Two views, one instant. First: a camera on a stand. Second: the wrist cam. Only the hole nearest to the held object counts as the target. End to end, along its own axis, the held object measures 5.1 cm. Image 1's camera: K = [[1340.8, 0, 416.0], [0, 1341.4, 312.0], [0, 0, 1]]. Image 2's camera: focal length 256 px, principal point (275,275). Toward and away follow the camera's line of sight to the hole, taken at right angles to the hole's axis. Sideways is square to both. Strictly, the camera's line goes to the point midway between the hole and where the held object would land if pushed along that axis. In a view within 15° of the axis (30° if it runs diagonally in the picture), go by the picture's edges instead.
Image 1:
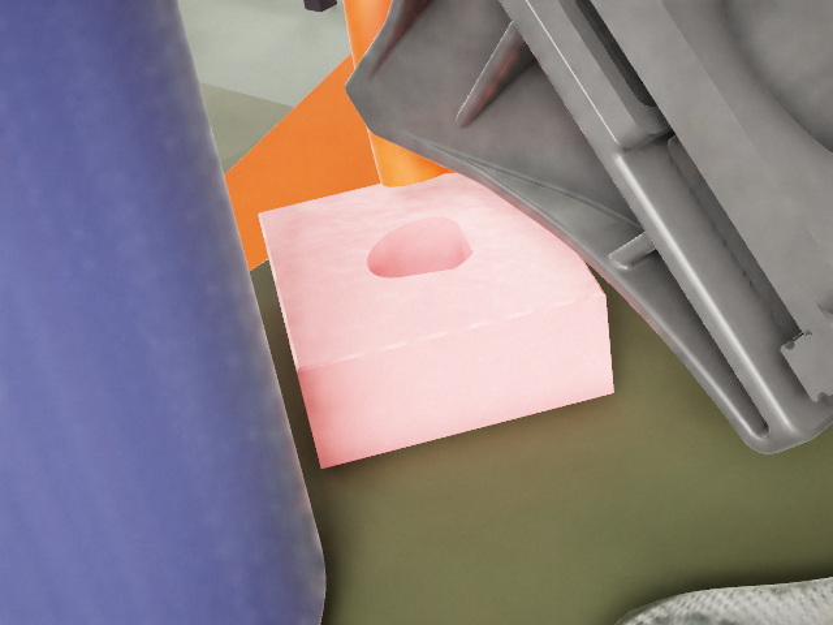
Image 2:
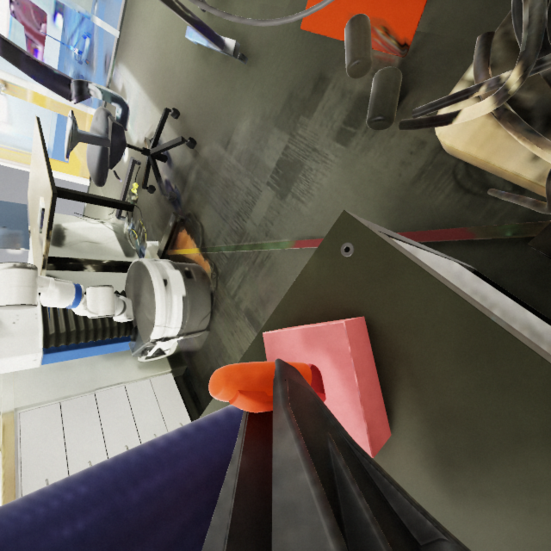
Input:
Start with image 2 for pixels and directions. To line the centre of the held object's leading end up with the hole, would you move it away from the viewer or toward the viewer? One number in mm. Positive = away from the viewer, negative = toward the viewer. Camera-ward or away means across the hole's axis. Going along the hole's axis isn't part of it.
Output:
6.9

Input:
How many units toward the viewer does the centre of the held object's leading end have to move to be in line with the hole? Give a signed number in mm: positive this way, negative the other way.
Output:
-6.9

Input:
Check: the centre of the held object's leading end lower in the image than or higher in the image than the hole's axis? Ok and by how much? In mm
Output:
2.6 mm higher

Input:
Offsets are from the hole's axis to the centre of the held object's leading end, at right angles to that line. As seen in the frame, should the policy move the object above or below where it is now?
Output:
Below

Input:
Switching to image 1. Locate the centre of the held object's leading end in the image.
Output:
(428,170)

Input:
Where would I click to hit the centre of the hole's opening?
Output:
(418,247)

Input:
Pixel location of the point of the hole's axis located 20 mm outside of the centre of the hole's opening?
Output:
(404,167)

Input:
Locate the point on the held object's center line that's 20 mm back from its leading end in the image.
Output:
(407,79)

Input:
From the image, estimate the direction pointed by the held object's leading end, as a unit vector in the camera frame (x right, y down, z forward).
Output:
[0.22, 0.92, 0.33]

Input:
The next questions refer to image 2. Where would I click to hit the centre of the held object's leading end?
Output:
(298,383)

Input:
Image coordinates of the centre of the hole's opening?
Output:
(308,384)

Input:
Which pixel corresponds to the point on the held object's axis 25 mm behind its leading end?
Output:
(263,383)

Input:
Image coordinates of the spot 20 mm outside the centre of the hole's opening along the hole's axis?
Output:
(286,395)

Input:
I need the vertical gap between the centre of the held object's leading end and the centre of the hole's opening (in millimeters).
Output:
15.4

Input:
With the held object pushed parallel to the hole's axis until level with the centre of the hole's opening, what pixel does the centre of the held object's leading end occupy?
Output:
(314,375)

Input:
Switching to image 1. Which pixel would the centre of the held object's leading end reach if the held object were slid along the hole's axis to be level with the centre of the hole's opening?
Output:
(438,231)

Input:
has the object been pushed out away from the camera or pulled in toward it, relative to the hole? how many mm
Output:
pushed out away from the camera, 5.5 mm

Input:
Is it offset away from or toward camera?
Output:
Away
